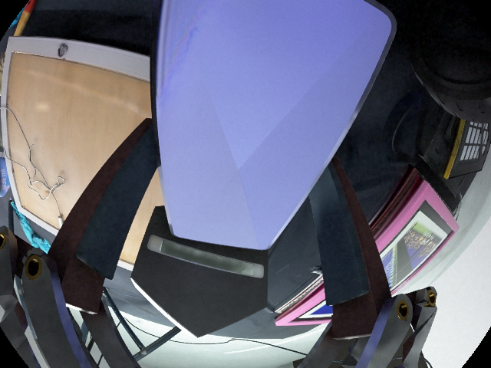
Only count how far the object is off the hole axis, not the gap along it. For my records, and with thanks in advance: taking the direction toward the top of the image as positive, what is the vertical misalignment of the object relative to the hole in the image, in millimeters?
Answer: +13.6 mm

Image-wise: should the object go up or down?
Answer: Down

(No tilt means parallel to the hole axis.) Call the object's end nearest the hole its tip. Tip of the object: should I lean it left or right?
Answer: Left.

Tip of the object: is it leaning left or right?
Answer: Right.

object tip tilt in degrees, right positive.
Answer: 14

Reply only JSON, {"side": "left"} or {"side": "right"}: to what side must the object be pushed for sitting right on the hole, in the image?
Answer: {"side": "left"}

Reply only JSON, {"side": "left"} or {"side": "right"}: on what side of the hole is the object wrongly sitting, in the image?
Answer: {"side": "right"}
